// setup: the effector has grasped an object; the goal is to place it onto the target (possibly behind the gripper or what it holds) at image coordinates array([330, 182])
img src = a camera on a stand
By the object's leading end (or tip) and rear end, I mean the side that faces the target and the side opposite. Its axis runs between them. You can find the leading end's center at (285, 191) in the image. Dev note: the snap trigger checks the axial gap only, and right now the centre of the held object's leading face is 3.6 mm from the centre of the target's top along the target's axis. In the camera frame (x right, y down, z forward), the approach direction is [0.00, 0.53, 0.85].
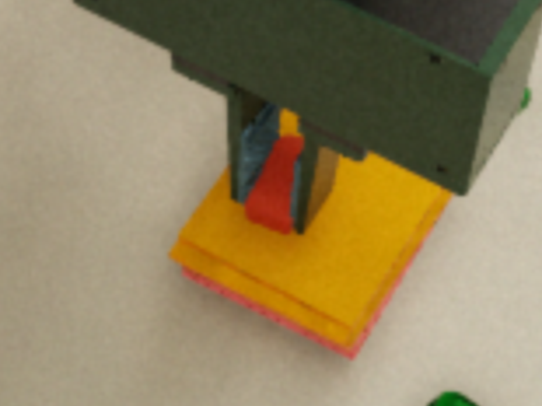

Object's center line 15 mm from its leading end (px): (285, 172)
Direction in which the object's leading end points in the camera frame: [0.04, 0.48, 0.88]
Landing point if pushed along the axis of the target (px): (285, 196)
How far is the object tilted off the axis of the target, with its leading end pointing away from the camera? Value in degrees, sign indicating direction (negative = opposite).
4
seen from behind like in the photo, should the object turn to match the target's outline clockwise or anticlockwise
clockwise
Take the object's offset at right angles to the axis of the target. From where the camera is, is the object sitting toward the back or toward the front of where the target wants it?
front
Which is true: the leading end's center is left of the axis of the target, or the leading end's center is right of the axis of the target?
Left
